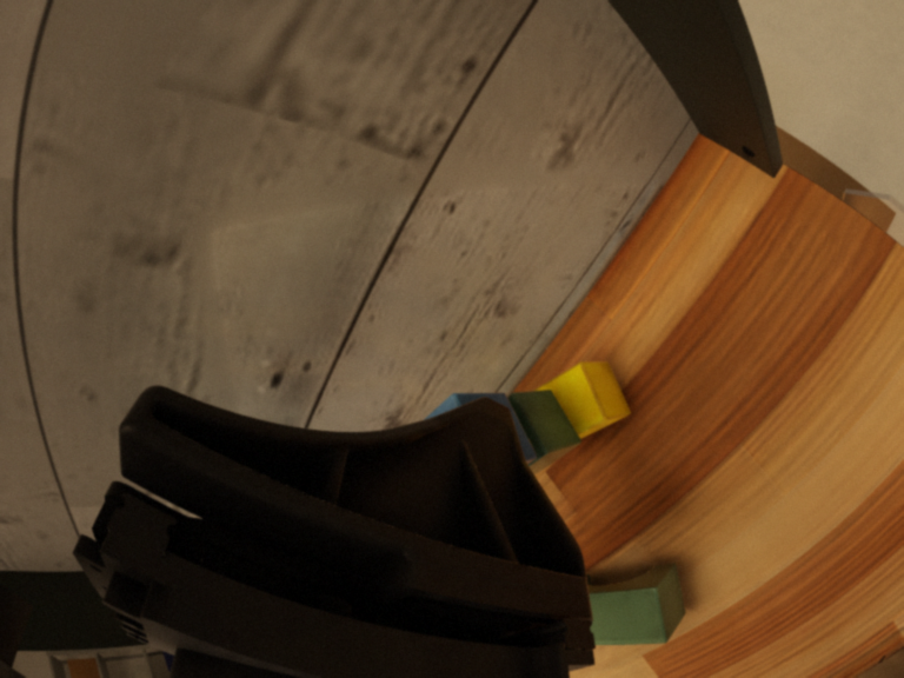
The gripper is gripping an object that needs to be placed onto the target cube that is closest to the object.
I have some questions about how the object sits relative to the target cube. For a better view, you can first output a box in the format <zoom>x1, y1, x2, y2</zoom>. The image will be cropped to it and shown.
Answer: <zoom>430, 340, 610, 520</zoom>
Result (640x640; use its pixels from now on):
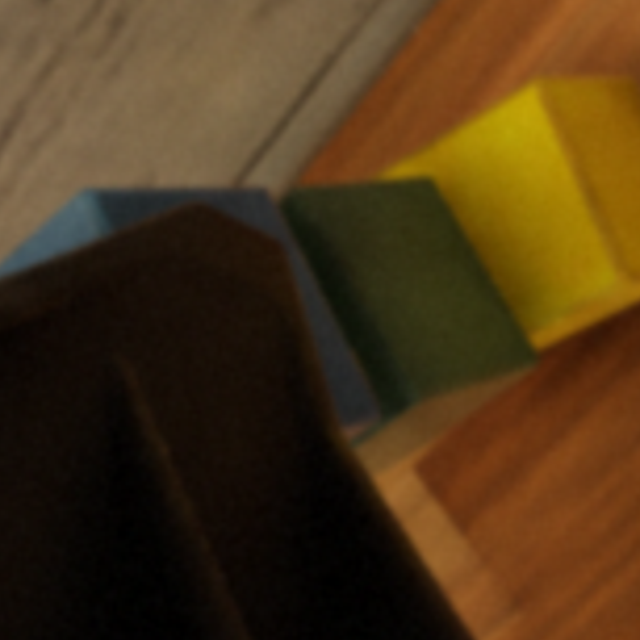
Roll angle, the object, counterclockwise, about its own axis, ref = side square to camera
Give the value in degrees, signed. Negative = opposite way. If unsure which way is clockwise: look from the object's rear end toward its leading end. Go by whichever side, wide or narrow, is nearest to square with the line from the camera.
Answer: 22
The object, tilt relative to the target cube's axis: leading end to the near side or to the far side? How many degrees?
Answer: far side, 1°
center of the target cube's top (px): [272, 355]
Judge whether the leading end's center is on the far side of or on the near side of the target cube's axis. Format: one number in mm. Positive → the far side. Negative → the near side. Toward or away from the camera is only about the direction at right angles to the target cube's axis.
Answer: -2
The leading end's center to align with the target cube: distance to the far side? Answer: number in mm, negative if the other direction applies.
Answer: 2
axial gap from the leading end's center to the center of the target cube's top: 8 mm
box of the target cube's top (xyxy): [144, 180, 419, 519]
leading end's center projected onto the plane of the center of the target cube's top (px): [282, 352]
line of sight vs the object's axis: 40°
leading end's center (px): [240, 361]
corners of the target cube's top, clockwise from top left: [144, 313], [294, 180], [419, 401], [248, 519]
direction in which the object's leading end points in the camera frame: [0.71, 0.09, 0.70]
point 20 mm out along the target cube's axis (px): [153, 378]
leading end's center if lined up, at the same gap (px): [229, 363]
